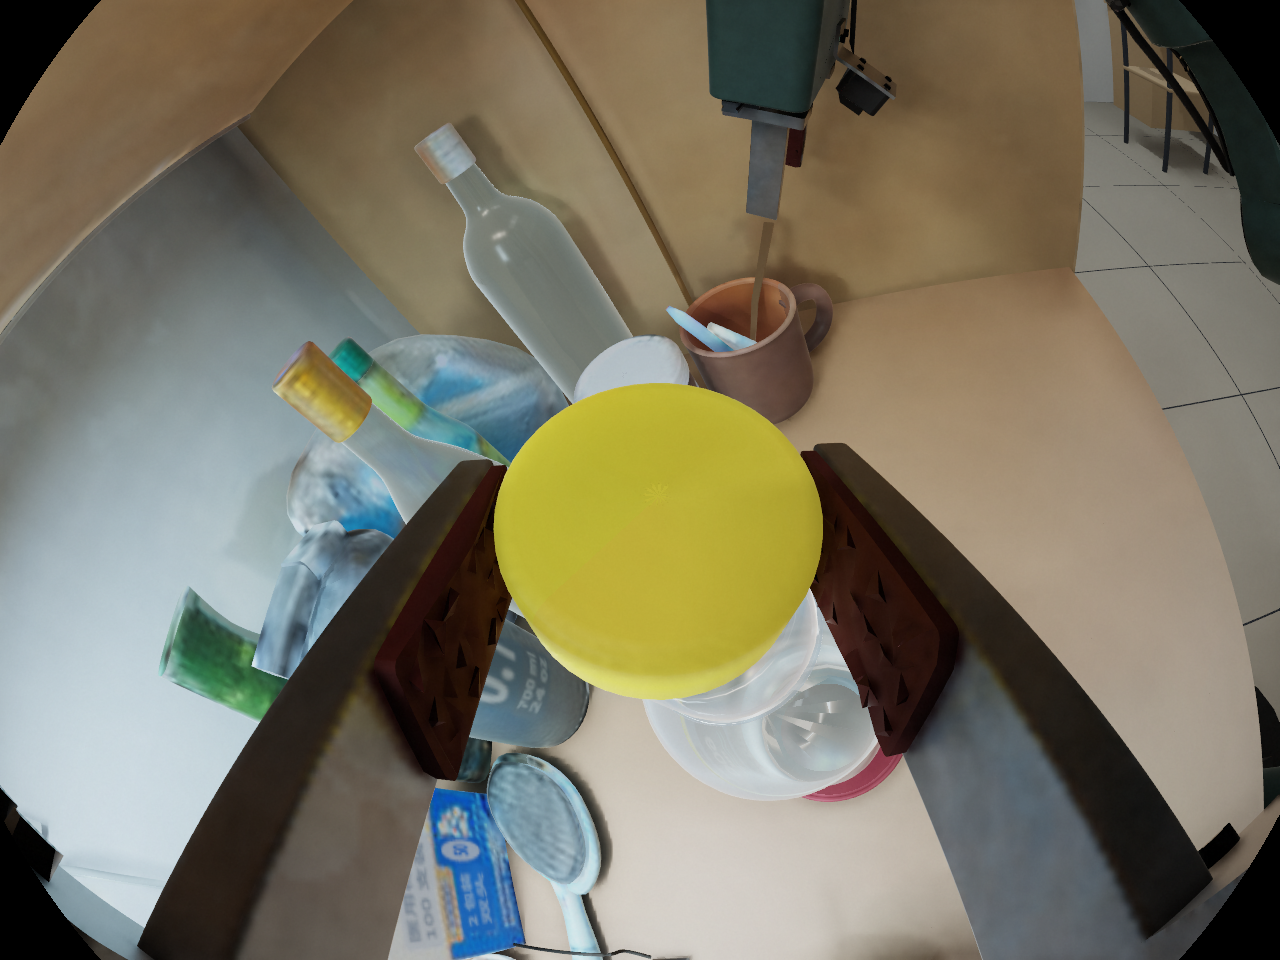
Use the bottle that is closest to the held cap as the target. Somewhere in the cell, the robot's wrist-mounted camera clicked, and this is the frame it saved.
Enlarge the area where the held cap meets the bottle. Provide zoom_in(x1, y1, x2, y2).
zoom_in(420, 370, 860, 810)
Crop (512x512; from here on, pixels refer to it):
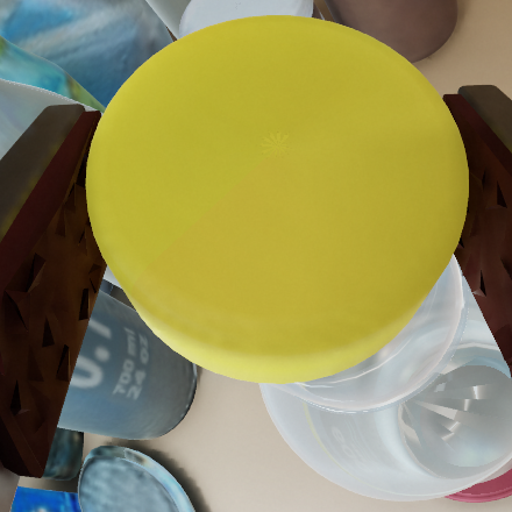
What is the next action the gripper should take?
Tilt the held cap's tail end 23.5 degrees to the left, pivoting on its leading end. Shift the held cap 0.7 mm toward the bottom of the picture. Then slide it straight on.
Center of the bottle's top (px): (325, 272)
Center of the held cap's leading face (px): (276, 221)
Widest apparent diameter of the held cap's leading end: 323 px
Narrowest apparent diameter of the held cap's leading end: 292 px
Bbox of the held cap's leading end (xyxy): [115, 91, 437, 385]
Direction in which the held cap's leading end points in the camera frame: [0.03, 0.56, 0.83]
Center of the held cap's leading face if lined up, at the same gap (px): (279, 225)
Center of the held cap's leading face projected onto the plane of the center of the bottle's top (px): (323, 268)
